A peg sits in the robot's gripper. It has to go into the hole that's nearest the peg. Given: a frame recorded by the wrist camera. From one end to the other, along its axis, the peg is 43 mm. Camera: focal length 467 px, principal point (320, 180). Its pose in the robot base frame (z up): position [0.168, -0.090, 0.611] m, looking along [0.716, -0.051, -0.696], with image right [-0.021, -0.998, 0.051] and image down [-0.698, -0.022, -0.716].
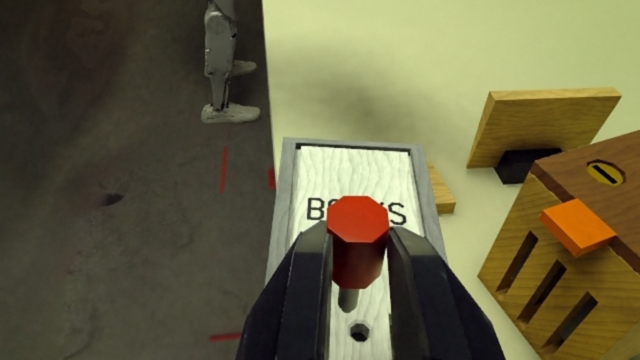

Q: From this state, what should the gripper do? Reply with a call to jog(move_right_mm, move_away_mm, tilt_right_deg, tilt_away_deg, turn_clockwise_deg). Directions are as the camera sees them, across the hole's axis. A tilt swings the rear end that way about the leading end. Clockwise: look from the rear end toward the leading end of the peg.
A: jog(5.8, 10.4, 1, 1, 0)
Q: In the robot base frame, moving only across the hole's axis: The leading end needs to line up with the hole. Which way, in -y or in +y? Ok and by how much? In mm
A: -y, 8.3 mm
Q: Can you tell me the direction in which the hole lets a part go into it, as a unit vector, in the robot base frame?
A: [0.00, 0.00, -1.00]
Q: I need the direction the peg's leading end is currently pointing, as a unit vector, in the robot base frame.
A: [0.01, -0.03, -1.00]
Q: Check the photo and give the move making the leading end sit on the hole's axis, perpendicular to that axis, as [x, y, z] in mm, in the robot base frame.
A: [8.6, -8.3, 0.0]
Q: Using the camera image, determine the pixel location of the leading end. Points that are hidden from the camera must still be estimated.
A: (346, 309)
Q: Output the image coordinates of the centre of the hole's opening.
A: (360, 331)
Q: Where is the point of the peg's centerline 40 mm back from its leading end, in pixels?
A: (356, 225)
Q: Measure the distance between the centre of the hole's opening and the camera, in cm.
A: 18.0 cm
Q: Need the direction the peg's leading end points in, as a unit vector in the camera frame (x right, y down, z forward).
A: [-0.02, 0.71, 0.70]
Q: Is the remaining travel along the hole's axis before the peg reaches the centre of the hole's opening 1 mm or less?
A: No
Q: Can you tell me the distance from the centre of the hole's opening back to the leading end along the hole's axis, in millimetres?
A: 30.0 mm
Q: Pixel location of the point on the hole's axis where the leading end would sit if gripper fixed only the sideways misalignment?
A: (370, 285)
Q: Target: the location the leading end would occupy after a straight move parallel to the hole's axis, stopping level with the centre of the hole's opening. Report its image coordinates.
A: (339, 353)
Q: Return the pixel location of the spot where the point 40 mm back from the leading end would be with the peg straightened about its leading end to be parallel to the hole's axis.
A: (361, 224)
